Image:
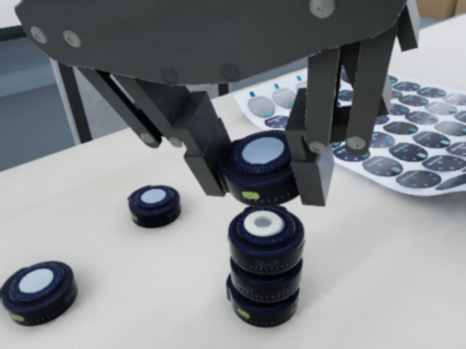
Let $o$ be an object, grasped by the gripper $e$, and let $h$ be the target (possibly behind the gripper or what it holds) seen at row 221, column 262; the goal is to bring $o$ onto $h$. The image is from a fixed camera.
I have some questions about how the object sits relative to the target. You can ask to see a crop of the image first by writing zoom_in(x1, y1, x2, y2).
zoom_in(160, 100, 300, 240)
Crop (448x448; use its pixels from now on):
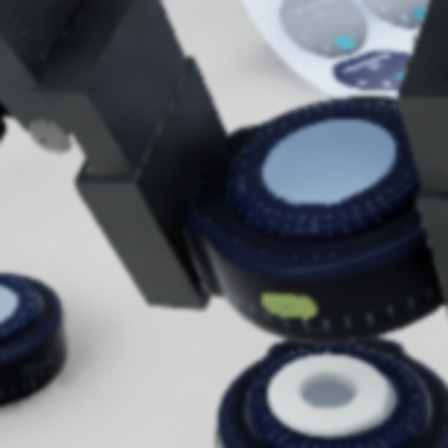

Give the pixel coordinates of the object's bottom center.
[342, 247]

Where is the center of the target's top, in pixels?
[327, 388]

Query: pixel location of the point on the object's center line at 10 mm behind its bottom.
[324, 175]

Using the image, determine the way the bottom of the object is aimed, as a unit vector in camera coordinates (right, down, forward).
[0.25, 0.75, 0.62]

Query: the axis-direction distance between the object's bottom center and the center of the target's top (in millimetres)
20.4 mm

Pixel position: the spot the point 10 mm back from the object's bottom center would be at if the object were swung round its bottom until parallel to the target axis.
[342, 166]

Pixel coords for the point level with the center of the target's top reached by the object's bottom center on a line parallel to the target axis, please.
[344, 395]

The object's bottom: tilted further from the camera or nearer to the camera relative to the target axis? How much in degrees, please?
Further, 8.6 deg

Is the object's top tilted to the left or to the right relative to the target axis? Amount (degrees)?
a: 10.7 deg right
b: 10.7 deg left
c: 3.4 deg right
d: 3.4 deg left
b

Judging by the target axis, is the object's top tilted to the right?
No

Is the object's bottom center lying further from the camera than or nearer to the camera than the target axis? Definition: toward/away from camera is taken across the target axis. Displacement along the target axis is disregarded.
Nearer

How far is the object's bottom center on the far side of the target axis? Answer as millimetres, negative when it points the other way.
-1.4

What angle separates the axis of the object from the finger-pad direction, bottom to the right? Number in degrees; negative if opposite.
0.0

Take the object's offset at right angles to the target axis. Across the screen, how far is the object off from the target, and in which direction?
1.9 mm to the right
